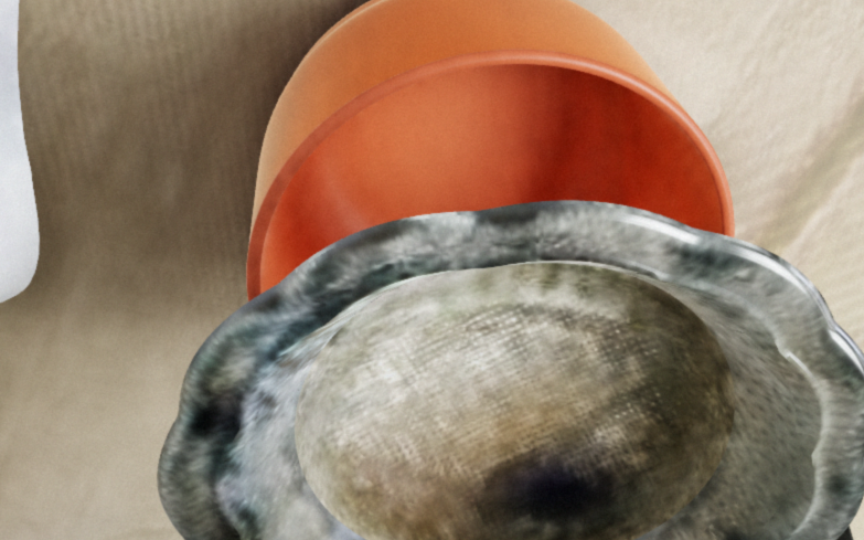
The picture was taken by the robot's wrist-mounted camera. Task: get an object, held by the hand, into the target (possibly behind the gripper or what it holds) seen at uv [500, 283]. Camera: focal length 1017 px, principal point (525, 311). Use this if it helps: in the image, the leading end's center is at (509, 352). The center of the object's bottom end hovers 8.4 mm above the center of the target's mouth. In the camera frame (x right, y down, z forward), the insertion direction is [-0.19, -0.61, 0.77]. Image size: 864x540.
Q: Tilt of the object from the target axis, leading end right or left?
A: Right
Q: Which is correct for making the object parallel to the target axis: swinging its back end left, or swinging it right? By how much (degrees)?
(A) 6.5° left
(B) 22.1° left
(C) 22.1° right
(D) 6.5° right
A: D
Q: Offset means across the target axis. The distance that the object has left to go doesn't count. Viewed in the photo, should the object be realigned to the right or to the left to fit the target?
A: Right
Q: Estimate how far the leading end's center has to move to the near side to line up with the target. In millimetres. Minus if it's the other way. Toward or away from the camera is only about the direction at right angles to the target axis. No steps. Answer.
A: 6.5
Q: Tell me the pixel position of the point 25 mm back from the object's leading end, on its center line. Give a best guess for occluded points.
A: (521, 478)
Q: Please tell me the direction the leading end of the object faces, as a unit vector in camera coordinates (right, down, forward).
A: [-0.08, -0.63, 0.77]
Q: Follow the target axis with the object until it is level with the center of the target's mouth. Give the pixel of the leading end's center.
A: (499, 317)
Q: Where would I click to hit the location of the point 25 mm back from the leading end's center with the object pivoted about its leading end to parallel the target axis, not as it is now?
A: (543, 475)
